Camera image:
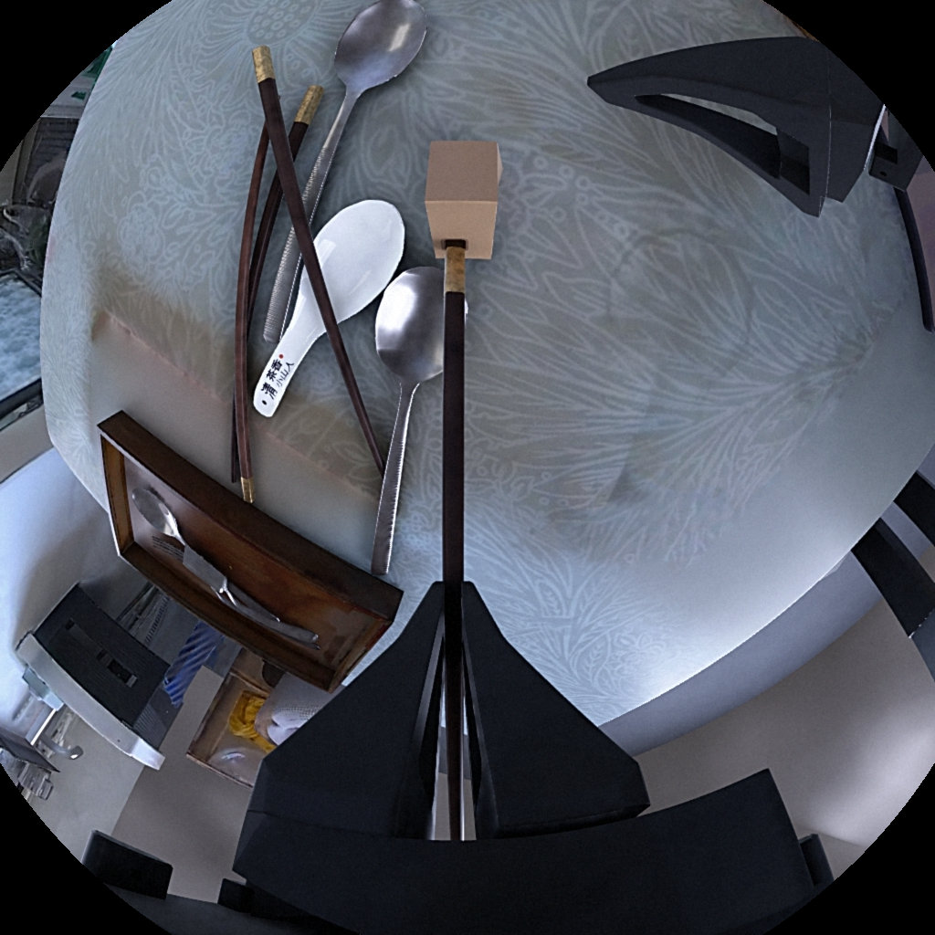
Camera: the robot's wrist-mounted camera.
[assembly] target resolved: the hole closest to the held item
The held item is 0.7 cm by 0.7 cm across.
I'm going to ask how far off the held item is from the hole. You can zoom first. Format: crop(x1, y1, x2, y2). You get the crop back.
crop(430, 210, 540, 320)
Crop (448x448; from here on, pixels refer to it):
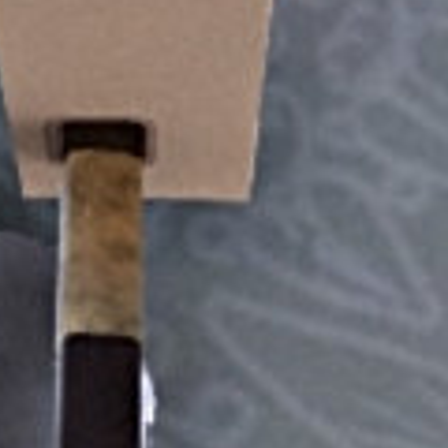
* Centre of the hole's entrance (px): (101, 142)
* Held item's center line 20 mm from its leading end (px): (99, 337)
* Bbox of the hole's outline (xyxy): [51, 120, 148, 164]
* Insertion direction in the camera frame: [0.03, -1.00, -0.07]
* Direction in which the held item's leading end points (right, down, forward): [0.00, -0.99, 0.16]
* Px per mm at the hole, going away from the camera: 5.1
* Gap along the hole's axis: 0.0027 m
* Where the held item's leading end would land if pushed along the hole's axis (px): (102, 144)
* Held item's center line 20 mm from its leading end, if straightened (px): (93, 362)

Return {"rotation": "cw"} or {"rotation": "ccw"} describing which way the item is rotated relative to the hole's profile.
{"rotation": "cw"}

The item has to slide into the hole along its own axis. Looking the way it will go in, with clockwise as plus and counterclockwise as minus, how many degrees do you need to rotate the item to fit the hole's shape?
-10°

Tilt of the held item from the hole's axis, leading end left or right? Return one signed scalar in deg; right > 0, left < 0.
-1

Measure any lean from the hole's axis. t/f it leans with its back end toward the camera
true

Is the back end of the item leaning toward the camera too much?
Yes
